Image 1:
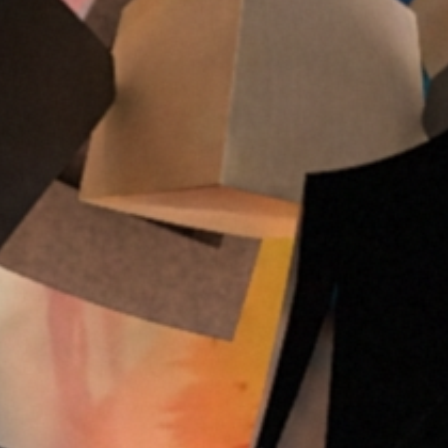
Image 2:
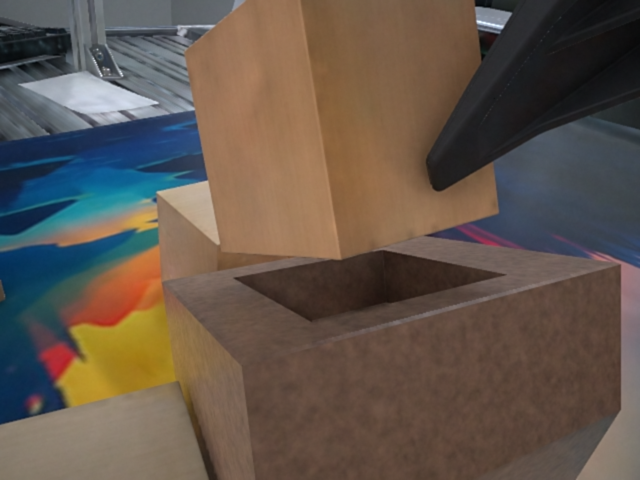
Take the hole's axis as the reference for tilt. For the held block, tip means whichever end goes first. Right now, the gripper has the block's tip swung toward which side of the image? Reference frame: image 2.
Right
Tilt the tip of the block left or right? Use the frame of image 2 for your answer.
Left
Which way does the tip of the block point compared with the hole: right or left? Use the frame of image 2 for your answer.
Right
